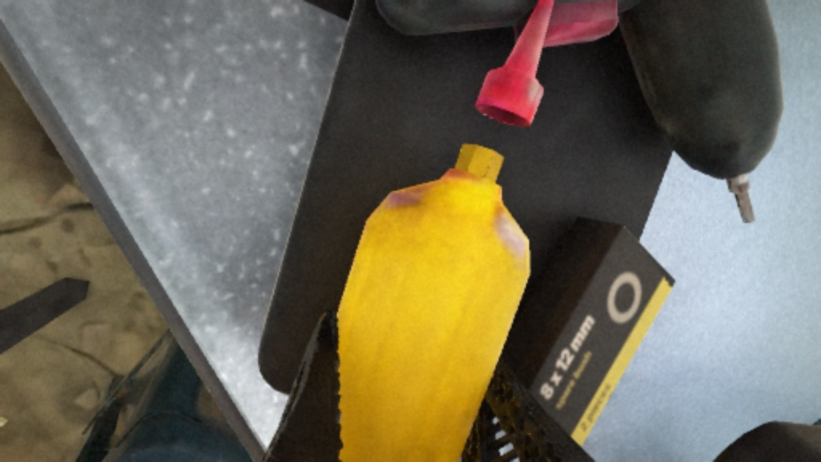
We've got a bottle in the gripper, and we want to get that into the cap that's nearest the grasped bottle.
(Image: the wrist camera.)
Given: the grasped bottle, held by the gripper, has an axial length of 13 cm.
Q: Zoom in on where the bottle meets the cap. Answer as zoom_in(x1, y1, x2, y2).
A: zoom_in(320, 50, 570, 300)
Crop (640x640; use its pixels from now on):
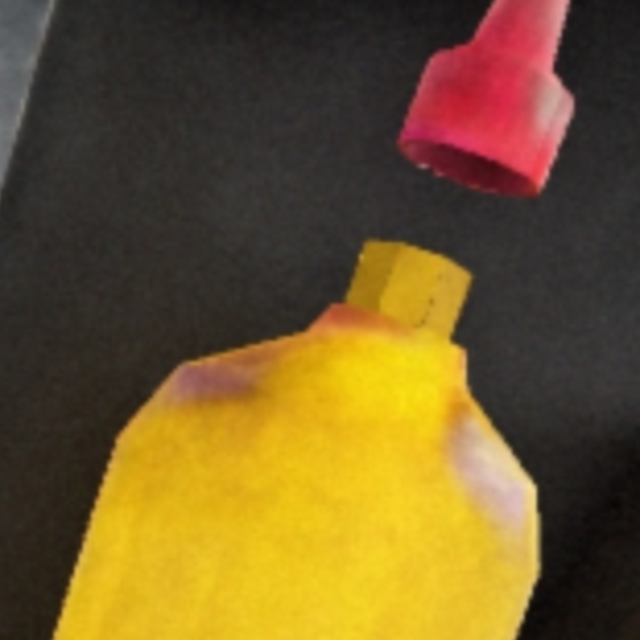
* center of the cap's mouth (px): (468, 167)
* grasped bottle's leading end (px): (416, 262)
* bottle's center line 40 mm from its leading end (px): (315, 546)
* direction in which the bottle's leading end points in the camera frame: [0.33, -0.94, -0.03]
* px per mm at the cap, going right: 7.7
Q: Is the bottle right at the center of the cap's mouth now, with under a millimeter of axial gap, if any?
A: no
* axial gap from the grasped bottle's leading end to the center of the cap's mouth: 14 mm
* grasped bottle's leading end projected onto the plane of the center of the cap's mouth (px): (458, 160)
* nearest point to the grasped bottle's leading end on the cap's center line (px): (426, 268)
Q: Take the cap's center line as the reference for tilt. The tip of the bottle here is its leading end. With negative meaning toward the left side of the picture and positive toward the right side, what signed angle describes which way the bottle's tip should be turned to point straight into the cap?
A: +3°
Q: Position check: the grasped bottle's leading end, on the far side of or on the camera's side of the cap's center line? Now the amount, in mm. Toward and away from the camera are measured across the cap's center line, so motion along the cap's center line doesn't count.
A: Hard to tell from this view: somewhere between 8 mm to the camera's side and 2 mm to the far side. I'd look again from closer, or from another side.
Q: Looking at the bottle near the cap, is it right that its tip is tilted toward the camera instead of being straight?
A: No
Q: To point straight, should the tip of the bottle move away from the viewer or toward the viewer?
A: toward
